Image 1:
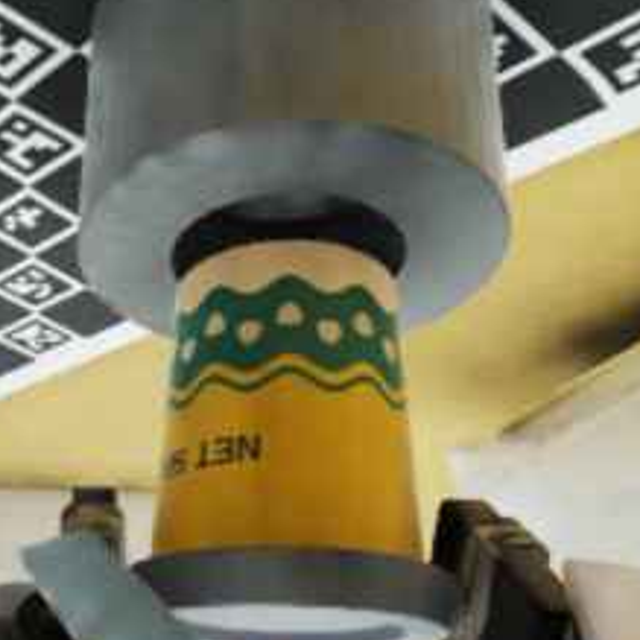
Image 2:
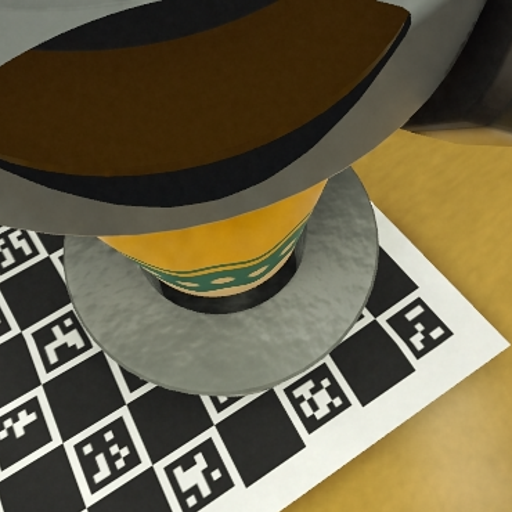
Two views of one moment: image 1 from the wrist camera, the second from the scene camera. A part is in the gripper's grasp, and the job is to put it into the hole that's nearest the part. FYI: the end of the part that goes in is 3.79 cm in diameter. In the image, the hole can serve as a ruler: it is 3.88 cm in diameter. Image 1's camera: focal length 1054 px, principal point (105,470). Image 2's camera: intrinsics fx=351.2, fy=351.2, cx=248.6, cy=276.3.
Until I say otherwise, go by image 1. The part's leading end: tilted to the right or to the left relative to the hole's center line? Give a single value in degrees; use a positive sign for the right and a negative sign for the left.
0
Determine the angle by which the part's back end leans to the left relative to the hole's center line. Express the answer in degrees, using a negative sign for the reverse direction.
0
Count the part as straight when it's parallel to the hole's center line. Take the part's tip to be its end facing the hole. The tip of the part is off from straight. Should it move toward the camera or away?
away
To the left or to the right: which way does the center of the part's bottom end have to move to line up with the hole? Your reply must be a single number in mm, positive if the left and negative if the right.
0
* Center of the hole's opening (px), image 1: (286,261)
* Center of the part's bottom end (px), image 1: (284,291)
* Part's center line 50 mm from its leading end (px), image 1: (284,590)
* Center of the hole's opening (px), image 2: (220,229)
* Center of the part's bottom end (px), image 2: (216,214)
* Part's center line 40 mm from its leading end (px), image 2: (170,37)
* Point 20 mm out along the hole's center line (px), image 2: (209,176)
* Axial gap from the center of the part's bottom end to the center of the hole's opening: 6 mm
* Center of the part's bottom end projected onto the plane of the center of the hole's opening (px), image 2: (218,227)
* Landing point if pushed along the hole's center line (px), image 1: (284,260)
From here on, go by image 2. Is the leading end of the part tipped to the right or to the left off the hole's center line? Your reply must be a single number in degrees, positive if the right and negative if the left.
1
